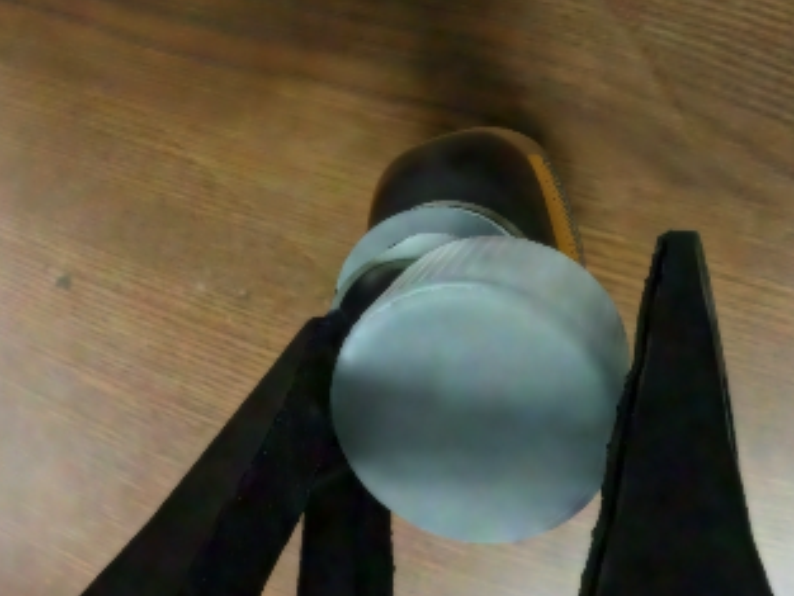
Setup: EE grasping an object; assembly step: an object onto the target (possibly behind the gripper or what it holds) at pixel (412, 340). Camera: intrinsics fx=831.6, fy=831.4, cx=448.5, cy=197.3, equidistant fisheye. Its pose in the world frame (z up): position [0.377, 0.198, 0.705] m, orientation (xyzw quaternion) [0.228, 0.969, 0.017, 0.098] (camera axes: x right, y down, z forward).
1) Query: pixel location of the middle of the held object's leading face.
[499, 361]
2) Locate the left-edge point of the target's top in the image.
[325, 335]
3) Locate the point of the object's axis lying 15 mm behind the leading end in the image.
[471, 418]
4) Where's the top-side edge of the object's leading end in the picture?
[497, 234]
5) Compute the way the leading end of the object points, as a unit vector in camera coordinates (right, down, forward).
[0.24, -0.19, 0.95]
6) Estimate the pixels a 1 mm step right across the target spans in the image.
8.0
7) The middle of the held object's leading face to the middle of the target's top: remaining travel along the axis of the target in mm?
4.3 mm
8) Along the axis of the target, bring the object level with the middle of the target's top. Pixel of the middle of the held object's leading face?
[503, 351]
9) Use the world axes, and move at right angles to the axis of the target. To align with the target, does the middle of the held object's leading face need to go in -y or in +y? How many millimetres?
-y, 5.9 mm
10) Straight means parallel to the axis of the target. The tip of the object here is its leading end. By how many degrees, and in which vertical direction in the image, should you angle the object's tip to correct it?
7° down
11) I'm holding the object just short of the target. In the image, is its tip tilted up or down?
Up
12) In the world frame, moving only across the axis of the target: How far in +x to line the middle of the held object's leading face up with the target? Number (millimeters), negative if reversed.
9.6
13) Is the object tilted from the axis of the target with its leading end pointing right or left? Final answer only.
Right
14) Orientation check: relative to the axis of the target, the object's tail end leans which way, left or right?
Left
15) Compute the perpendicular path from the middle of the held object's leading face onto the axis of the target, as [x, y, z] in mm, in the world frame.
[9.6, -5.9, 0.0]
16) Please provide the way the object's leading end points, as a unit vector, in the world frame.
[-0.11, -0.08, -0.99]
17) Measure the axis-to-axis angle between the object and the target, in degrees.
8°
